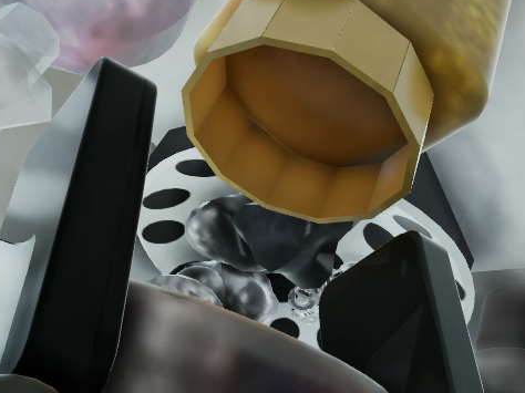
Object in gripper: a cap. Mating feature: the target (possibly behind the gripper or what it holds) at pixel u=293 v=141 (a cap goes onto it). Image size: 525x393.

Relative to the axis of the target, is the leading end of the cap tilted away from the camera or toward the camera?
Toward
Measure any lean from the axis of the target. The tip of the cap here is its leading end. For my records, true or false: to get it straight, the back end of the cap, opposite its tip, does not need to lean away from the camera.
True
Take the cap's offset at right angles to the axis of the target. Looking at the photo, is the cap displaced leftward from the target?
No
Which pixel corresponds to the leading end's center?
[225, 340]
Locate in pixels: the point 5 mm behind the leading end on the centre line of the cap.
[210, 382]
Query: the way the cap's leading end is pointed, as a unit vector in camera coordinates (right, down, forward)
[0.32, -0.84, 0.44]
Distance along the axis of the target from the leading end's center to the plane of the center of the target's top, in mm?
34 mm
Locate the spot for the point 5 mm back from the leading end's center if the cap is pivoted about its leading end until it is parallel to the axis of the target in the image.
[208, 378]
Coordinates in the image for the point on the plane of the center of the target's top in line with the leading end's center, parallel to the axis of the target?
[308, 148]
